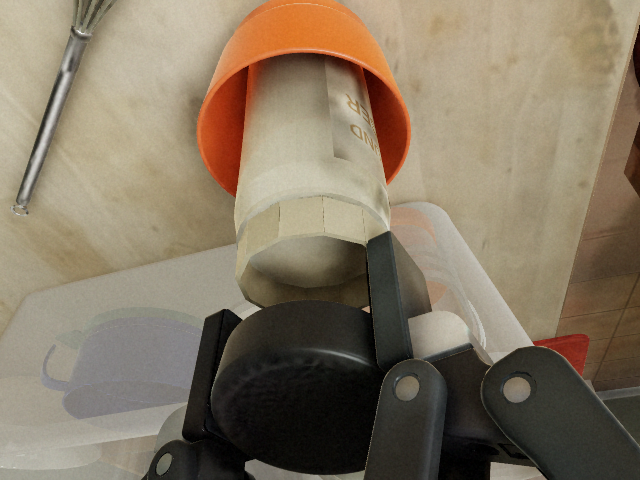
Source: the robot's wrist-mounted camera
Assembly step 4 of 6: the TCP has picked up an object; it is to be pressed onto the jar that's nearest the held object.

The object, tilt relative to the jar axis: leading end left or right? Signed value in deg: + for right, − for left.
+6
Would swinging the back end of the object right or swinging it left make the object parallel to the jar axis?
right
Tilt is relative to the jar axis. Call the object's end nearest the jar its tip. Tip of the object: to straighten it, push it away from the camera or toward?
Toward
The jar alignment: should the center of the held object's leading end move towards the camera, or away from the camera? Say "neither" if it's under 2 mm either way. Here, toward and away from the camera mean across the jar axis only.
towards
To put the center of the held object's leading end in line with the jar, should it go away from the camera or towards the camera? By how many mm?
6.2 mm towards
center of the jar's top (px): [314, 281]
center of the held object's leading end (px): [318, 368]
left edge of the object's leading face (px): [224, 364]
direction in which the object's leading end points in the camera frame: [0.07, -0.59, 0.80]
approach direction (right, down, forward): [-0.03, -0.78, 0.63]
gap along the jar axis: 22.5 mm
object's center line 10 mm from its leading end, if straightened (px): [319, 407]
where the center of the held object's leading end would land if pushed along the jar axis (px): [315, 294]
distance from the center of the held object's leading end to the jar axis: 6.2 mm
